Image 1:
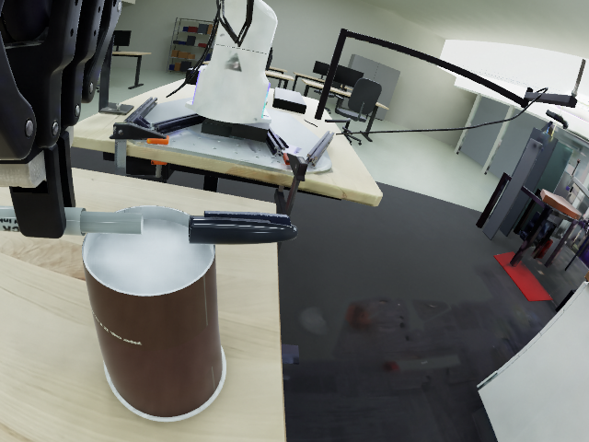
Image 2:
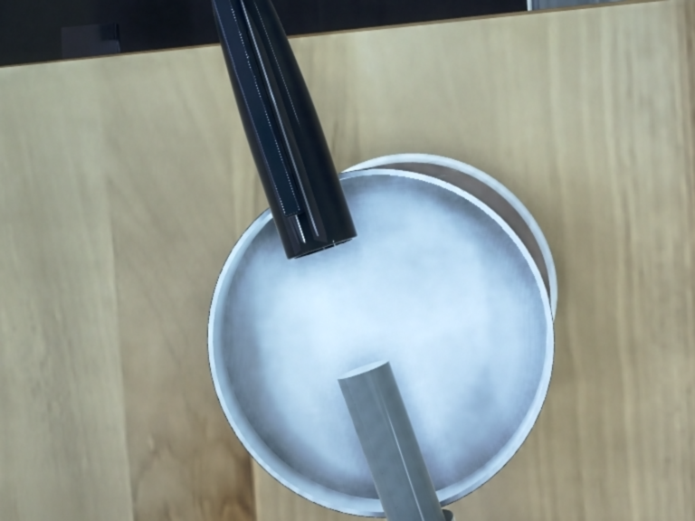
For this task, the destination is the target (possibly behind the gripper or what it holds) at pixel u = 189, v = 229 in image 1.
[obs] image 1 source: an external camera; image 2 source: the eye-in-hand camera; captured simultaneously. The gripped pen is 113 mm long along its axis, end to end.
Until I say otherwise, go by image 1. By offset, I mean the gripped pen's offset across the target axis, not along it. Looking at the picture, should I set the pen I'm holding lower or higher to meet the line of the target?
lower
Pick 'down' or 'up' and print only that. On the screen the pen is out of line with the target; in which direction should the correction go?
down
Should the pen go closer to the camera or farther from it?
Farther
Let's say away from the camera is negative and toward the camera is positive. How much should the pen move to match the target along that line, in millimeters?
-1.7 mm
